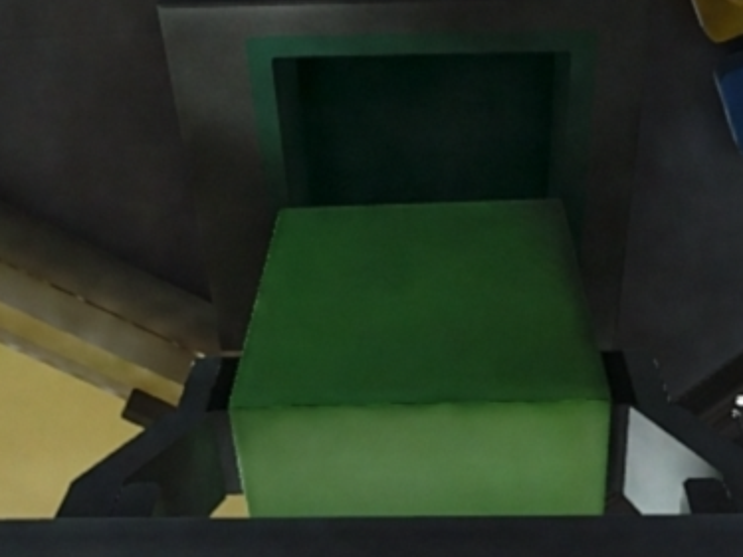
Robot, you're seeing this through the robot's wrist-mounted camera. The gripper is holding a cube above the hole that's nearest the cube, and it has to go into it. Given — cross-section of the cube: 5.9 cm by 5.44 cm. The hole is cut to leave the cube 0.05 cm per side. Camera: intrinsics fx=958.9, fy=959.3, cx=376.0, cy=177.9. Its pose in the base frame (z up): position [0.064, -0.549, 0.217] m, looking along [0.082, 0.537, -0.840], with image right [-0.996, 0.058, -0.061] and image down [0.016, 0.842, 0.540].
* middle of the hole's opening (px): [423, 171]
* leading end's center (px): [424, 308]
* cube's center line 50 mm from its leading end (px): [424, 477]
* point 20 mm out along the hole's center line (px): [421, 225]
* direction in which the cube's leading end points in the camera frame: [0.04, -0.48, 0.88]
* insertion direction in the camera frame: [0.06, -0.54, 0.84]
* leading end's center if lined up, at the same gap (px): [422, 199]
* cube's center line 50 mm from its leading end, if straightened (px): [419, 491]
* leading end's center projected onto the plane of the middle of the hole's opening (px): [425, 278]
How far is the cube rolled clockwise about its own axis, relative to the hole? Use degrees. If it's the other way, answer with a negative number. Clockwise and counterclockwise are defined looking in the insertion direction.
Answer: -1
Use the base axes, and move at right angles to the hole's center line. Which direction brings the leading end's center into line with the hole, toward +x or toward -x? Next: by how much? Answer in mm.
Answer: 0 mm
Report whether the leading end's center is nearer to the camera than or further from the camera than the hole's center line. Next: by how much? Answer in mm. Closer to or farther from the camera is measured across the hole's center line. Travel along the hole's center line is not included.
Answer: further, 29 mm
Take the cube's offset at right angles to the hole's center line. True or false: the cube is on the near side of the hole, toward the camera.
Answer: False
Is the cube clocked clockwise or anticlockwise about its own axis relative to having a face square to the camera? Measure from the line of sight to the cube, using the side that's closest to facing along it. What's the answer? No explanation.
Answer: anticlockwise
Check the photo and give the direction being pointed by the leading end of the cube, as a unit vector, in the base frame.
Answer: [0.02, 0.07, -1.00]
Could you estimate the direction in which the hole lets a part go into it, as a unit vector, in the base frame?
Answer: [0.00, 0.00, -1.00]
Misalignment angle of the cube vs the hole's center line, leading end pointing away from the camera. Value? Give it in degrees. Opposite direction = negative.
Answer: 4
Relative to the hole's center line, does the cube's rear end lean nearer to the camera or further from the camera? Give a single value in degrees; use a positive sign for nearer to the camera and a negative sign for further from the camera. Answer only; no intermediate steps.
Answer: 4
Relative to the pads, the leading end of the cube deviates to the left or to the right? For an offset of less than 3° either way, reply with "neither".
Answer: neither
